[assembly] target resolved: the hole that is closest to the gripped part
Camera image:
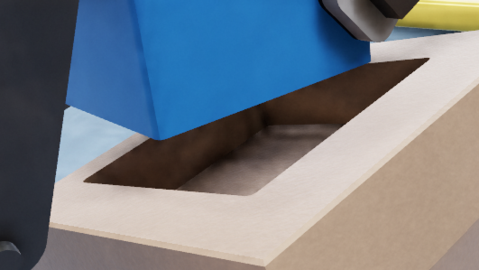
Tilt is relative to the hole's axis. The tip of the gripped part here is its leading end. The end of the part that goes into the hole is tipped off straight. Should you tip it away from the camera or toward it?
toward
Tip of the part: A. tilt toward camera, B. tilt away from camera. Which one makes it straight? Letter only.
A
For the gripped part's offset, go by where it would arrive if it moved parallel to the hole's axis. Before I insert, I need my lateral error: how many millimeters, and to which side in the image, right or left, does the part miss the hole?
8.0 mm, left
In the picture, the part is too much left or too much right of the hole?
Too much left
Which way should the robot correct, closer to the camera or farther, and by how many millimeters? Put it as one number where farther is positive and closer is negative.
-13.8 mm
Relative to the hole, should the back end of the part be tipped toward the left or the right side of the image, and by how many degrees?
Toward the left side, 12.5 degrees
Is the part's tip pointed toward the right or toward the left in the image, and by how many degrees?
Toward the left, 12.5°
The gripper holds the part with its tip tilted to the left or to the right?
The tip is tilted to the left.
